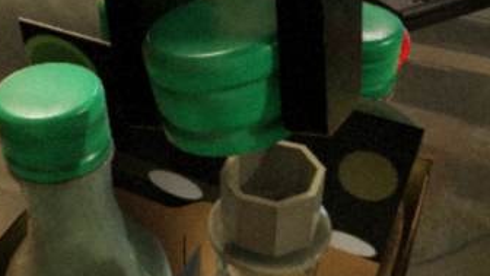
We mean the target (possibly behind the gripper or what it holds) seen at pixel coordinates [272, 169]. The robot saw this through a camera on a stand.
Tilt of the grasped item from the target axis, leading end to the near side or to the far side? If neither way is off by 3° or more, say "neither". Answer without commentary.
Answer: Near side
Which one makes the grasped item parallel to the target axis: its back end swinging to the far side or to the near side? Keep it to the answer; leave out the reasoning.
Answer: Near side
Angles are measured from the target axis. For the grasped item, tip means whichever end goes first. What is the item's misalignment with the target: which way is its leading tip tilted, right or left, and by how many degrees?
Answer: Right, 11.7 degrees
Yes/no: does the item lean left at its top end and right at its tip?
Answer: yes
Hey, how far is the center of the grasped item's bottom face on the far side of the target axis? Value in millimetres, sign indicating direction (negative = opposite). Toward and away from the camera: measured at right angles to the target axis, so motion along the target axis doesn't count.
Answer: -5.6
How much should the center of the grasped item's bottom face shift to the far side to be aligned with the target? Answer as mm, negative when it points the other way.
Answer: +5.6
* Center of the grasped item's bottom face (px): (237, 114)
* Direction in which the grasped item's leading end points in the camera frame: [0.21, 0.80, 0.56]
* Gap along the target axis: 17.2 mm
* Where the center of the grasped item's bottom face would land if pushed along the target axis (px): (236, 188)
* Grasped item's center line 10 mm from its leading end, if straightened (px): (237, 63)
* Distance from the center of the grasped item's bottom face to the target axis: 8.8 mm
